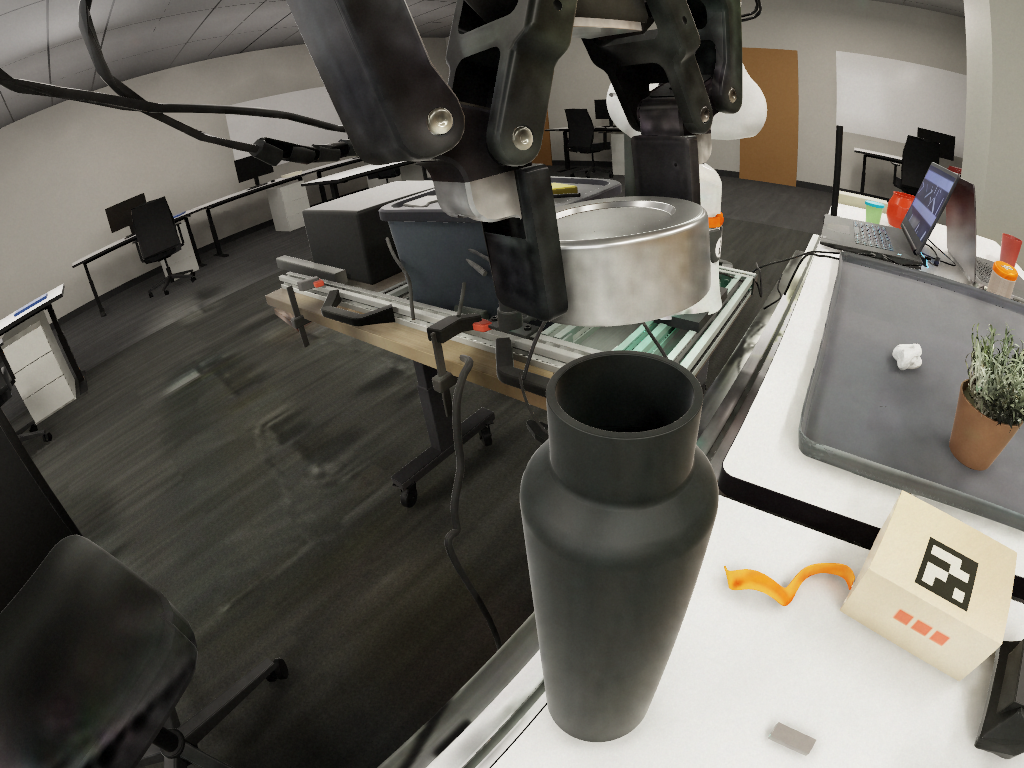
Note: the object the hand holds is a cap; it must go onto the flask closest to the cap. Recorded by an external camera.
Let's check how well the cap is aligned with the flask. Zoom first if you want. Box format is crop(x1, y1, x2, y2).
crop(460, 110, 830, 480)
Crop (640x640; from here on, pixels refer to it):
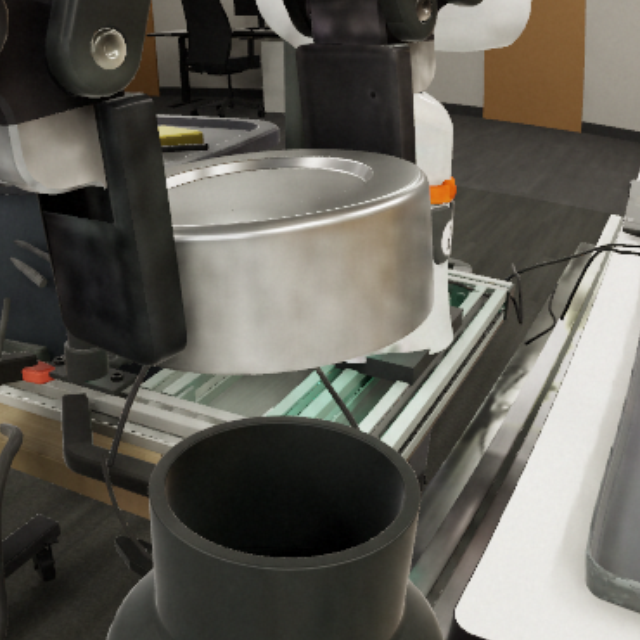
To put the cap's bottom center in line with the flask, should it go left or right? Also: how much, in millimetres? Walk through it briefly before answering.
Bottom at [268, 305], flask at [285, 481]
Gap along the axis ≈ 28.8 mm
Pushed straight on, it lands at [268, 449]
Its miss has a component of 16.9 px left
Scale that way ≈ 5.48 px/mm
Offset = 16.9 / 5.48 = 3.1 mm
Answer: Right, 3.1 mm
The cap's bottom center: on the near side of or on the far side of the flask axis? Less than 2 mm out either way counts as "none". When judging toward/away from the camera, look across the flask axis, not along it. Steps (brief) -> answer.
Bottom at [268, 305], flask at [285, 481]
Gap along the axis ≈ 28.8 mm
Pushed straight on, it lands at [268, 449]
Its miss has a component of 31.2 px to the far side
Scale that way ≈ 2.95 px/mm
Offset = 31.2 / 2.95 = 10.6 mm
Answer: Far side
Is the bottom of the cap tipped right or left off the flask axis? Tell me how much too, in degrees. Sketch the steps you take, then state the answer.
Bottom at [268, 305]
20 mm back along its center line: [254, 191]
If it were straight, that would be at [266, 191]
The difference has a component of 11.6 px left
At about 6.16 px/mm, that's 11.6 / 6.16 = 1.9 mm
Its top leans asin(1.9 / 20) = 5° that way, so its bottom points right
Answer: Right, 5°
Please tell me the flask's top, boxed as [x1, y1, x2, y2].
[148, 415, 420, 568]
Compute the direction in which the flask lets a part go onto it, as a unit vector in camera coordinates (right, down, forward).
[0.10, 0.84, 0.53]
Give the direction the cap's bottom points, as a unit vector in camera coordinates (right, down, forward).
[0.19, 0.85, 0.50]
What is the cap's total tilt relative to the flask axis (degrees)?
5°
